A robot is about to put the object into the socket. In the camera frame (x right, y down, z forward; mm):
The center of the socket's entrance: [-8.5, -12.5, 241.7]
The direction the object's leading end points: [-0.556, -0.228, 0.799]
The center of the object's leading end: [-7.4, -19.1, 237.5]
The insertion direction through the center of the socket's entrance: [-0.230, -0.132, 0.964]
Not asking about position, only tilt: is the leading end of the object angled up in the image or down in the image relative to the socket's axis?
Up
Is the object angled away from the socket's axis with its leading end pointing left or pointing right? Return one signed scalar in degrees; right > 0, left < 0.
-21
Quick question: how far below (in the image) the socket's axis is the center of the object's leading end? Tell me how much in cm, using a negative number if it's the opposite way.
-0.70
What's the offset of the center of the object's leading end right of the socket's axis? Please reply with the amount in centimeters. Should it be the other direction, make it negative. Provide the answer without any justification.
0.02
